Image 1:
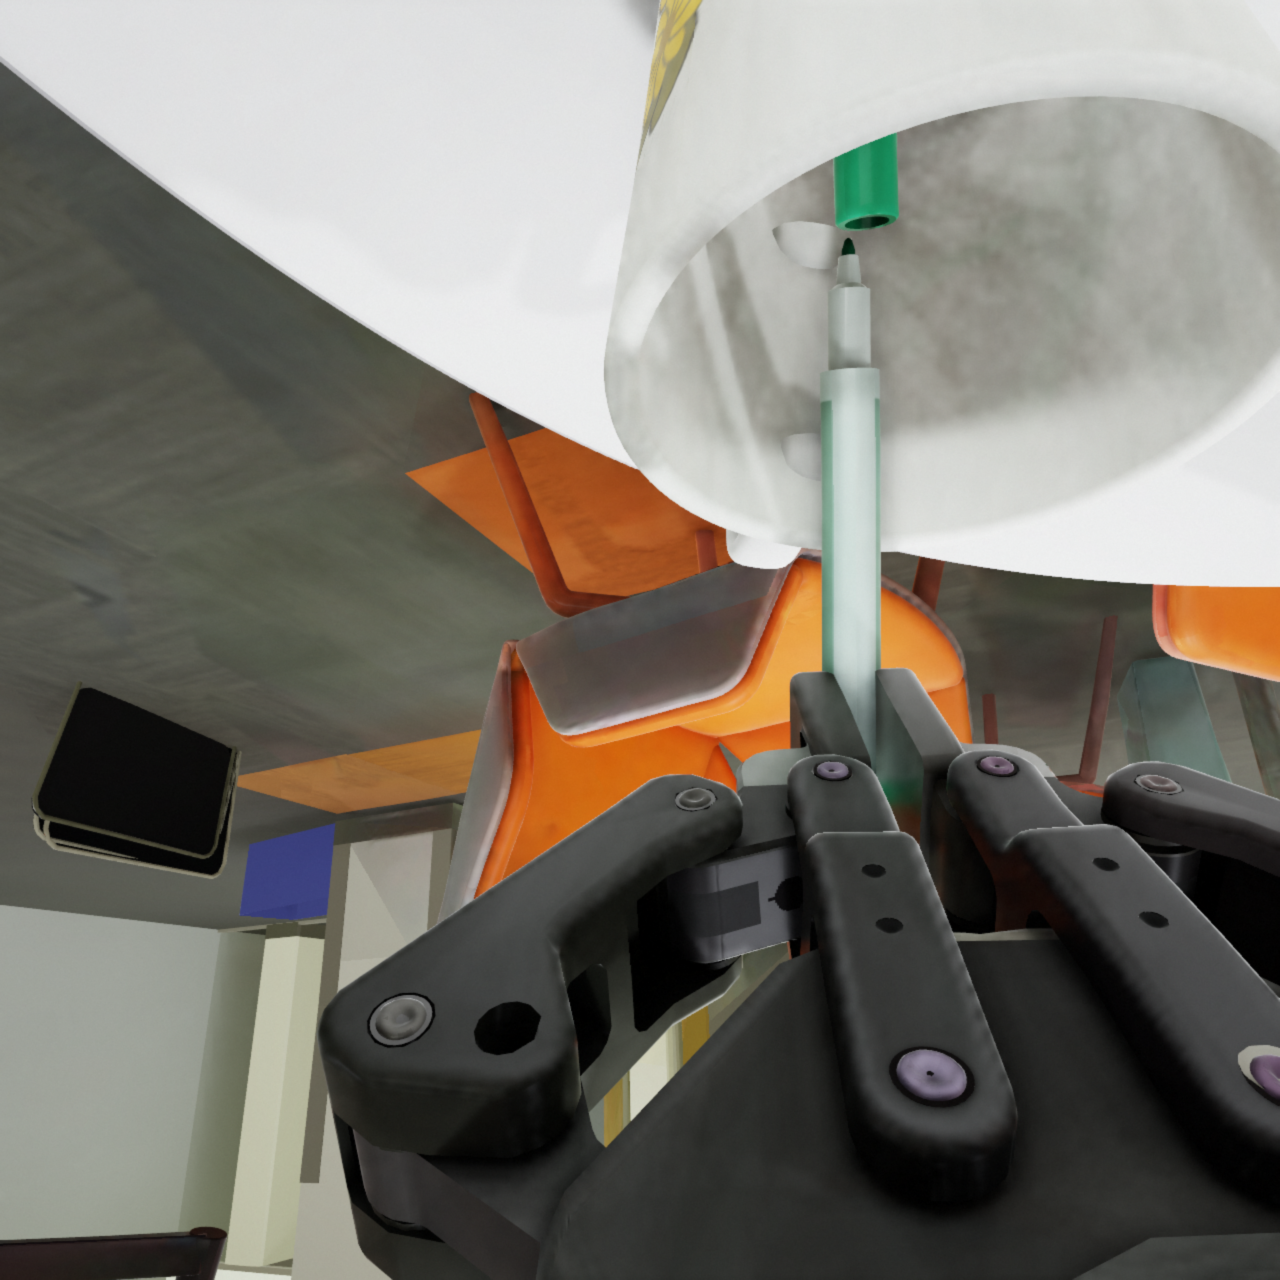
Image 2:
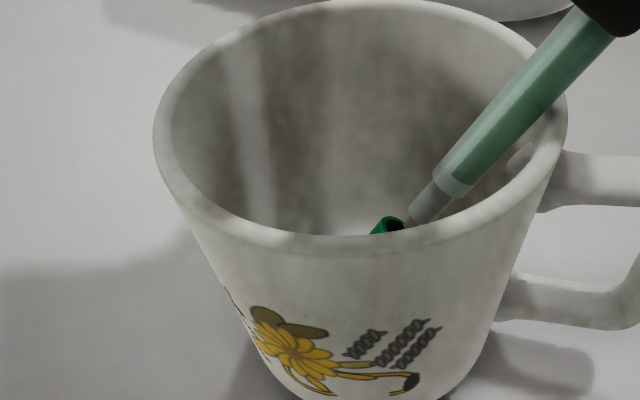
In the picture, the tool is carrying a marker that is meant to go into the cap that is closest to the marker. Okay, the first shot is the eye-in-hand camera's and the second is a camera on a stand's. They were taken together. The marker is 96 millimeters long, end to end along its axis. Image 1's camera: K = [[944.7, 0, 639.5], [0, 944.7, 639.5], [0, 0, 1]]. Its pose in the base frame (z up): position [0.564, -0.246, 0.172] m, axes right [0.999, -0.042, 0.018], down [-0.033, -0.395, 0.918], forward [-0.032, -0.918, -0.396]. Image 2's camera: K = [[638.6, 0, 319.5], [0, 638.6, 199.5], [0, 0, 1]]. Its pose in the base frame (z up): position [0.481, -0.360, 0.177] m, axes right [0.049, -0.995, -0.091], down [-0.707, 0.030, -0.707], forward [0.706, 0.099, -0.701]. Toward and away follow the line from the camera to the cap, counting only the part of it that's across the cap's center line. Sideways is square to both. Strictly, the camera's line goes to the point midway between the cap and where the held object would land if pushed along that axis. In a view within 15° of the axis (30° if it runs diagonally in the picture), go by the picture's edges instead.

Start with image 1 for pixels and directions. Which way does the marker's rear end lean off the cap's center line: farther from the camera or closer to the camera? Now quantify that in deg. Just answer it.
1° closer
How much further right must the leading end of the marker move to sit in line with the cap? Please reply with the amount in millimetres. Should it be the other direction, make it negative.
3
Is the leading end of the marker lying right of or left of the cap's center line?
Left
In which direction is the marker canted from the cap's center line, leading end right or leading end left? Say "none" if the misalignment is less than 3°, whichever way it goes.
none
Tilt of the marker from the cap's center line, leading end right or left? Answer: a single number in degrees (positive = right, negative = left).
1
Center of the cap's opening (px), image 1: [866, 222]
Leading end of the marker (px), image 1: [848, 237]
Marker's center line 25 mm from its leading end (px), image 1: [849, 393]
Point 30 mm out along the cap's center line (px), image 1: [872, 409]
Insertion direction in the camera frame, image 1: [-0.07, -0.99, -0.16]
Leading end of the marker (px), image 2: [402, 233]
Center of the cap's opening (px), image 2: [396, 229]
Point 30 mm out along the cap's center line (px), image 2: [463, 154]
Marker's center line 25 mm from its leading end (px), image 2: [457, 173]
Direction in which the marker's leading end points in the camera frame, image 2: [-0.45, 0.62, 0.64]
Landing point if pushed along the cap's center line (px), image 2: [398, 238]
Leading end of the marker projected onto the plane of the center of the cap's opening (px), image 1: [847, 224]
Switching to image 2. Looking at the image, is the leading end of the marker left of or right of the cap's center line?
Right
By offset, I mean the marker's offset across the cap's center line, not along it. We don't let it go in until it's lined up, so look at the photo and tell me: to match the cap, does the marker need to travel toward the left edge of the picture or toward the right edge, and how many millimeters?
Toward the left edge, 2 mm
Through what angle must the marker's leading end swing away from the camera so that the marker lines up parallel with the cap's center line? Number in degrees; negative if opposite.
-2
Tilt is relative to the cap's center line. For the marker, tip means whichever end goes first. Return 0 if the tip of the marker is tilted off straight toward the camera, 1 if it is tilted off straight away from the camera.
1
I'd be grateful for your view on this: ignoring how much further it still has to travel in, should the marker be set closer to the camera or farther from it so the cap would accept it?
farther
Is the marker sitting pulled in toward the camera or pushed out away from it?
Pulled in toward the camera, 3 mm.
